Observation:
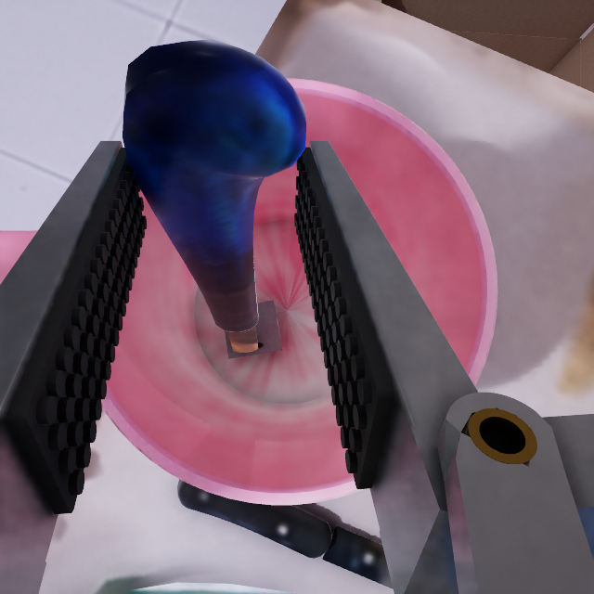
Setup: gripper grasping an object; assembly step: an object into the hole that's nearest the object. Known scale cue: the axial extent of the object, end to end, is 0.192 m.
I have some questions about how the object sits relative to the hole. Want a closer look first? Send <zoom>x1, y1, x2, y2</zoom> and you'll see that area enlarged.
<zoom>200, 310, 300, 410</zoom>
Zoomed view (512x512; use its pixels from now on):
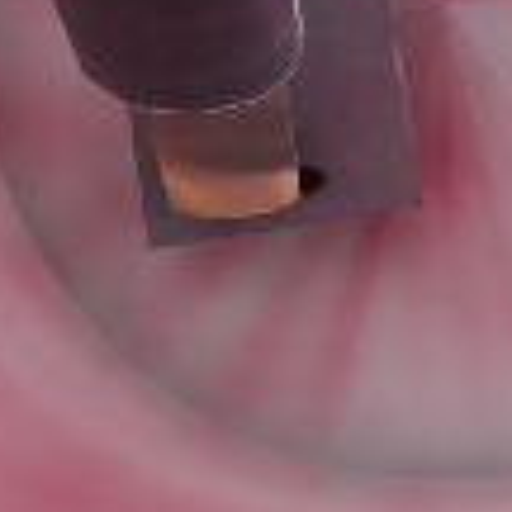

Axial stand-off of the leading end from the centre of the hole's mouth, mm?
Hard to tell when looking along the axis: roughly 0 to 27 mm. A side view would settle it.
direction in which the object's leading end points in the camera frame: [-0.04, 0.36, 0.93]
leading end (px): (238, 208)

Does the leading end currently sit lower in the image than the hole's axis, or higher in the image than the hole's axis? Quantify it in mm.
lower, 2.7 mm

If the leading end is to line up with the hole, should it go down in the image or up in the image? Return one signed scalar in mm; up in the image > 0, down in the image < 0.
2.7
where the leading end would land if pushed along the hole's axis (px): (246, 208)
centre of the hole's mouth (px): (259, 182)
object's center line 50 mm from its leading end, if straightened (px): (185, 212)

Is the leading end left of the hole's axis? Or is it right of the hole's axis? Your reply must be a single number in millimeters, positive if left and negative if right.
1.4
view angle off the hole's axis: 5 degrees

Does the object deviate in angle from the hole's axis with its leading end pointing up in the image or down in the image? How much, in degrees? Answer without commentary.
down, 15 degrees

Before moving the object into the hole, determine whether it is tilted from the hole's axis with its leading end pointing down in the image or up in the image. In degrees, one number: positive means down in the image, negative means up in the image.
15
